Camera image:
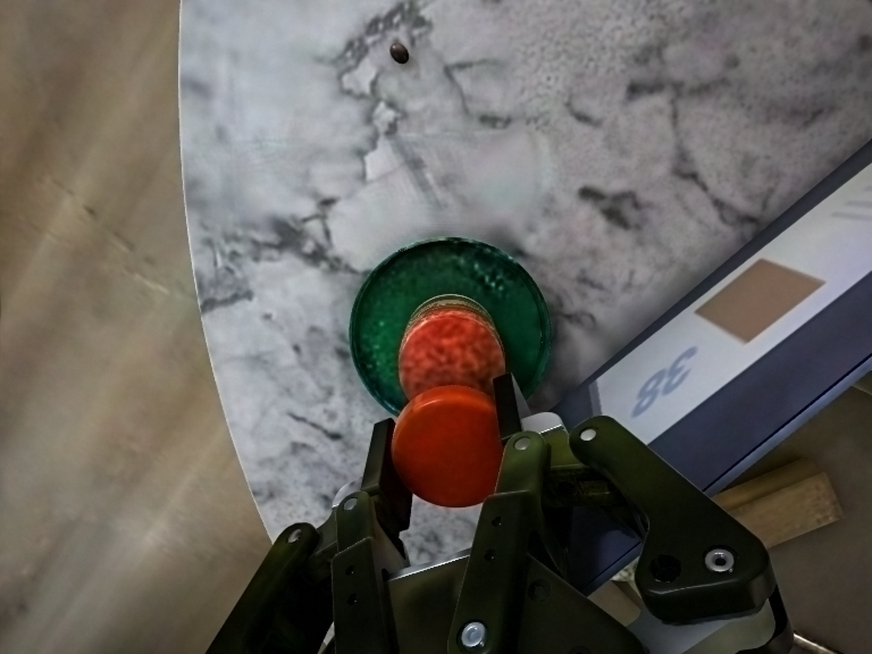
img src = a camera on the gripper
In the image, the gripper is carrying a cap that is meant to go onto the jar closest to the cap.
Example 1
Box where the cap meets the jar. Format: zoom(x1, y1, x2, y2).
zoom(250, 260, 560, 570)
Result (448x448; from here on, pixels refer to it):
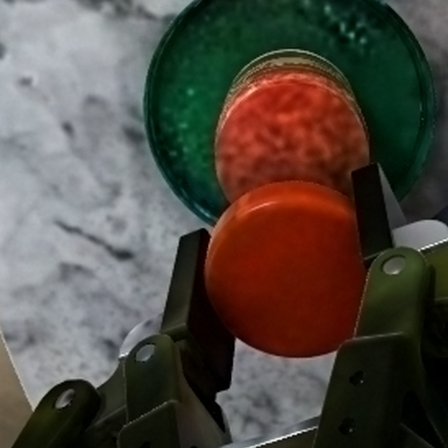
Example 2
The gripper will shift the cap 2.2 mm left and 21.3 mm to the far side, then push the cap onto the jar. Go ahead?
No. That move goes the wrong way. Swing the cap's back end 7° to the near side, pivoting on its leading end. Move the cap 2.2 mm left and 21.3 mm to the near side. Then guide it straight on.
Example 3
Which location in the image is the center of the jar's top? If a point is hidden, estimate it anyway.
(292, 161)
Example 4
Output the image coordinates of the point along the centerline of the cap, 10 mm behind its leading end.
(293, 283)
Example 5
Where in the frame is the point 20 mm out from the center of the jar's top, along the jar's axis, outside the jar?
(290, 187)
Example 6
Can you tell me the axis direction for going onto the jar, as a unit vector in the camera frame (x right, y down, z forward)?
[0.05, -0.22, 0.97]
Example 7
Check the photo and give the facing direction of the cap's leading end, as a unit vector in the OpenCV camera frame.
[0.07, -0.33, 0.94]
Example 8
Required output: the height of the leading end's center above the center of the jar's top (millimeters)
13.1
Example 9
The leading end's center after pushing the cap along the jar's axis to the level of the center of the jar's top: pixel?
(296, 239)
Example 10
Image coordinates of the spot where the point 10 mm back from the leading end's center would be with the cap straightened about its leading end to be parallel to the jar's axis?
(294, 279)
